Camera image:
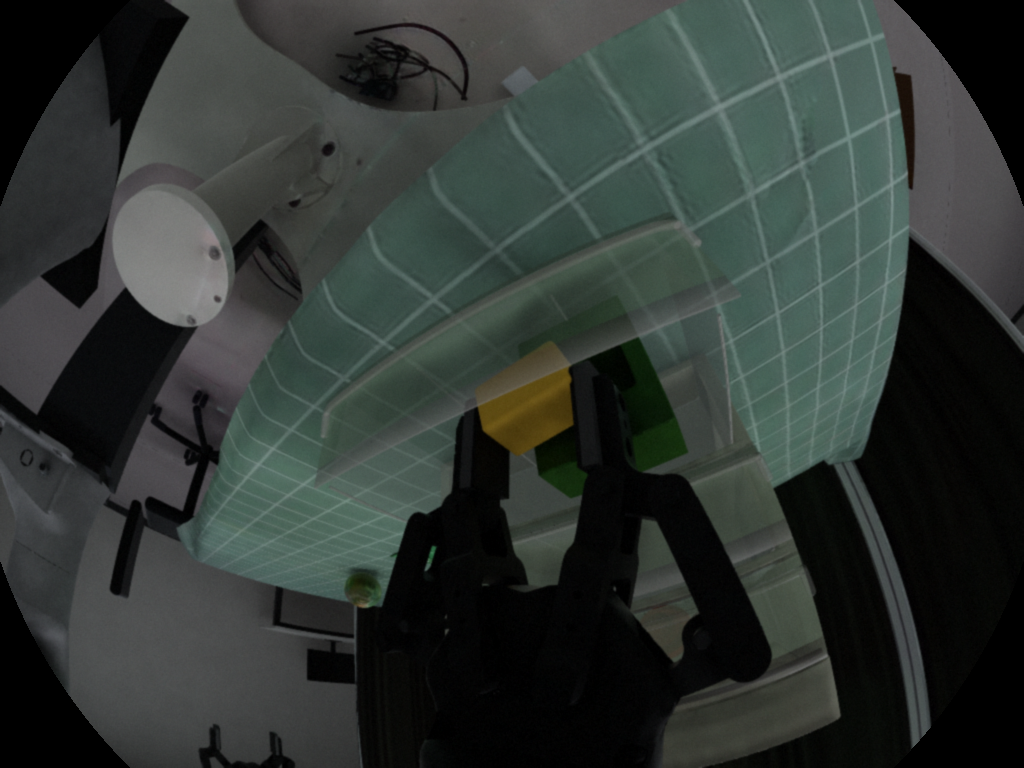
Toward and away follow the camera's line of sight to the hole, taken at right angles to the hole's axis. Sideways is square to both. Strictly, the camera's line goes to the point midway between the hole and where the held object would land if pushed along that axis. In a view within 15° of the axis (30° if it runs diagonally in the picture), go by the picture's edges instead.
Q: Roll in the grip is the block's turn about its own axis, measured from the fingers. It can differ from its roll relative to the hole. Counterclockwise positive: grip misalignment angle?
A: +19°

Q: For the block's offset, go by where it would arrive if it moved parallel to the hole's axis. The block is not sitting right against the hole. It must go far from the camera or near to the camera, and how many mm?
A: Far from the camera, by 4.0 mm.

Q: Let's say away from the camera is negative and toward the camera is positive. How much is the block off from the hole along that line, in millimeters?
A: +4.0 mm

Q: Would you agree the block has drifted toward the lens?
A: Yes

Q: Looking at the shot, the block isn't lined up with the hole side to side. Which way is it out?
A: Left

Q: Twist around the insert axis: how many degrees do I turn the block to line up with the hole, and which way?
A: 8°, clockwise
